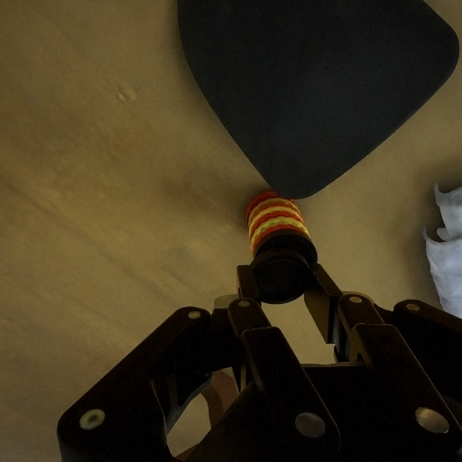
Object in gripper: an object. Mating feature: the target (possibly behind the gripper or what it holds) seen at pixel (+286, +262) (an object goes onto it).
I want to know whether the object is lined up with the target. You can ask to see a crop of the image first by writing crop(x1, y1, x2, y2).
crop(210, 170, 350, 310)
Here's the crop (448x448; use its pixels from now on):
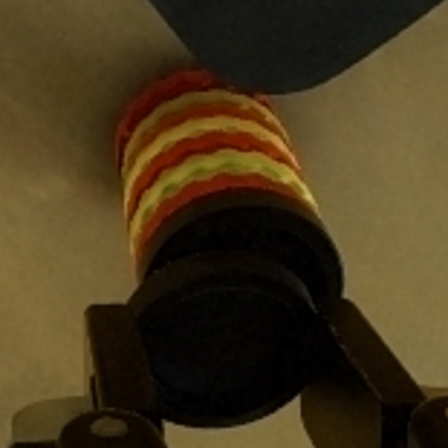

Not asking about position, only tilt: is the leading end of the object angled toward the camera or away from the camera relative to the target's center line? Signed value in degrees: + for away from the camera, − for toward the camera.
-3

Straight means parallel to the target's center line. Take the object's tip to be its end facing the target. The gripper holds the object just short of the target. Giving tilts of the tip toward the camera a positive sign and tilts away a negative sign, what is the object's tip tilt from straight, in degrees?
+3°

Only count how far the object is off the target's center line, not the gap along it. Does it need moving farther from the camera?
No.

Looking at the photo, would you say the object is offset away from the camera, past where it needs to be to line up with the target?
Yes

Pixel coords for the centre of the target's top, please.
[243, 295]

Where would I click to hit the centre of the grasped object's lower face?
[215, 329]

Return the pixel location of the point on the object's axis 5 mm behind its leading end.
[220, 349]

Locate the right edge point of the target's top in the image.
[344, 267]

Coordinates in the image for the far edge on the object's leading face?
[236, 398]

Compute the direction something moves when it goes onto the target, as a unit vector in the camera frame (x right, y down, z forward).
[-0.04, -0.48, 0.87]

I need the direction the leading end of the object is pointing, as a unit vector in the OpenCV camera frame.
[-0.06, -0.53, 0.85]

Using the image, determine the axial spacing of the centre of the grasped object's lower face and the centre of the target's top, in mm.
2 mm

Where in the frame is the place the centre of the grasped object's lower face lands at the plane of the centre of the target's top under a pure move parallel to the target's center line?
[213, 321]

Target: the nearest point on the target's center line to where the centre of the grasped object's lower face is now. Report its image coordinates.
[245, 303]
